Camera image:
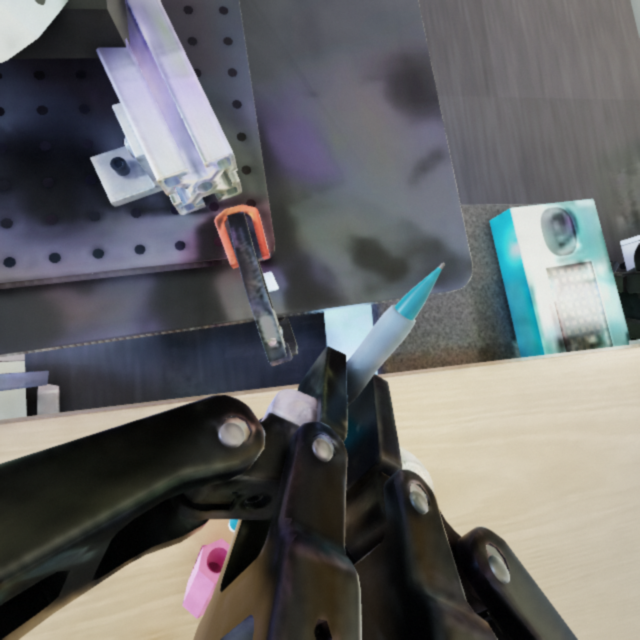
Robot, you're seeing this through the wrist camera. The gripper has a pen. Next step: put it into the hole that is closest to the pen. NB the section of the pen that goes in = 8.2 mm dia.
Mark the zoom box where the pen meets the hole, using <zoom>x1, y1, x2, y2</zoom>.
<zoom>150, 490, 260, 600</zoom>
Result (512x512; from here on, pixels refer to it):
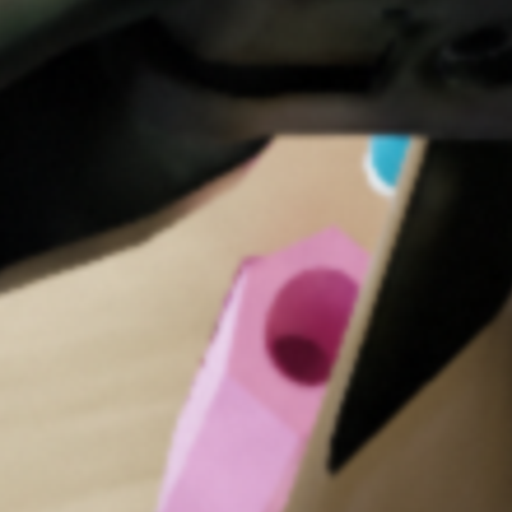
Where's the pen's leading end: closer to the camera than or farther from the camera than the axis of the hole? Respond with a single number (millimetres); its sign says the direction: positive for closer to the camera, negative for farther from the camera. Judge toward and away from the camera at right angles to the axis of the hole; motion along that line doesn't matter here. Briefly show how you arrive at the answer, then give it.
Leading end at (393, 165), hole at (317, 324)
Gap along the axis ≈ 34.1 mm
Pushed straight in, it lands at (309, 339)
Its miss has a component of 16.3 px closer to the camera
Scale that way ≈ 10.43 px/mm
Offset = 16.3 / 10.43 = 1.6 mm
Final answer: 1.6
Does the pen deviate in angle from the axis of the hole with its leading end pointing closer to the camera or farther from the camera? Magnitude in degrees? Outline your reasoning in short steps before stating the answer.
Leading end at (393, 165)
10 mm back along its center line: (431, 118)
If it were straight, that would be at (420, 108)
The difference has a component of 3.6 px closer to the camera
At about 10.16 px/mm, that's 3.6 / 10.16 = 0.4 mm
Its tail end leans asin(0.4 / 10) = 2° that way, so its leading end points farther from the camera
Final answer: Farther, 2°
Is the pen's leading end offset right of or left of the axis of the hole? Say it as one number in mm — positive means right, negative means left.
-0.1
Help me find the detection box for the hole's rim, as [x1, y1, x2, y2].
[264, 267, 369, 385]
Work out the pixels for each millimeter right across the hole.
8.8
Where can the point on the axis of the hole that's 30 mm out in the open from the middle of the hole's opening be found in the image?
(390, 173)
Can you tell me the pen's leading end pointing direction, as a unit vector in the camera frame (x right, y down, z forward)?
[-0.50, 0.76, 0.42]
